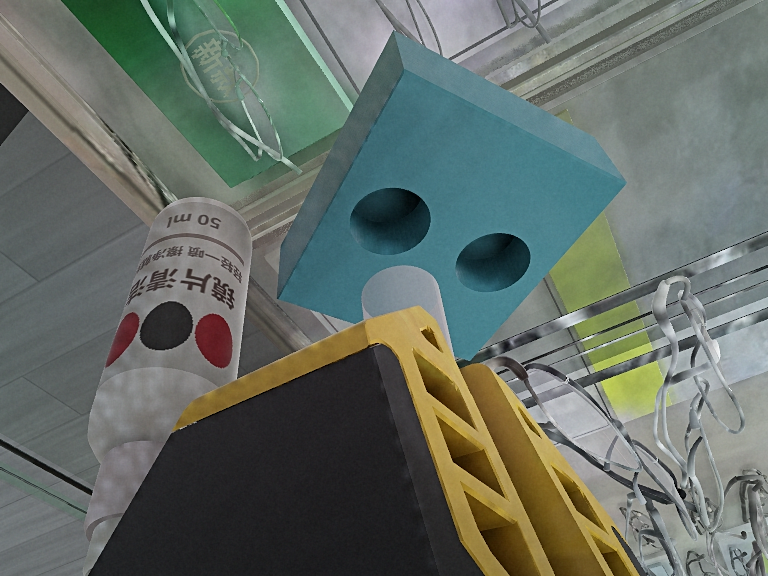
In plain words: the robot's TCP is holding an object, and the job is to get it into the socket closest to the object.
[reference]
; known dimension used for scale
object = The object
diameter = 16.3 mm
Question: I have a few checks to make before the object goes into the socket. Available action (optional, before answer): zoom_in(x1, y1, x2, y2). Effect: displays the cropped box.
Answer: zoom_in(260, 100, 540, 380)
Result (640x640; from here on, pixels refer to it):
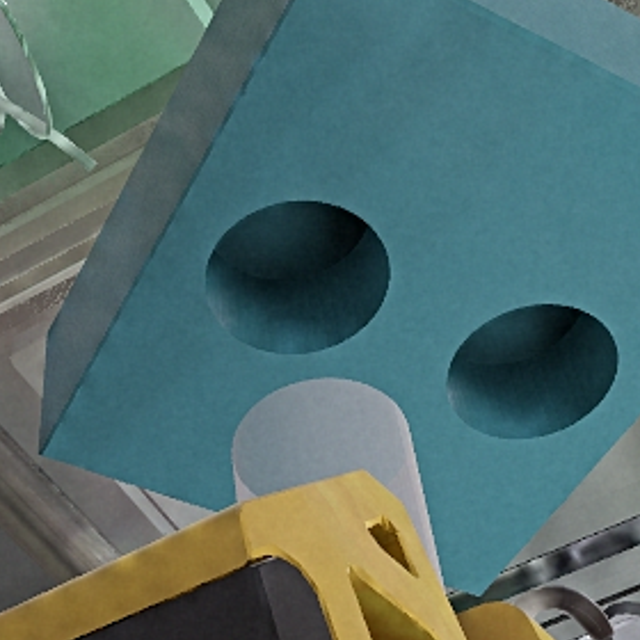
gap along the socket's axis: 33 mm
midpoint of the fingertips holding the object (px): (389, 566)
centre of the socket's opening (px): (297, 280)

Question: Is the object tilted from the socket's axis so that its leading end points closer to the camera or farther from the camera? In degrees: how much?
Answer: 0°
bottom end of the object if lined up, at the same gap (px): (328, 481)
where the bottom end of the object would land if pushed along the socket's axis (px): (290, 248)
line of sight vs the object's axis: 42°
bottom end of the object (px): (321, 447)
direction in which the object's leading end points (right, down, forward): [-0.09, -0.65, 0.75]

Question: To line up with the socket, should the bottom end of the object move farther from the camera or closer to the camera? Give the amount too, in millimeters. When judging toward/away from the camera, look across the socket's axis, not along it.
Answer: farther, 4 mm

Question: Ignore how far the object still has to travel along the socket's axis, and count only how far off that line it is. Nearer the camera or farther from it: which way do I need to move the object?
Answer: Farther from it.
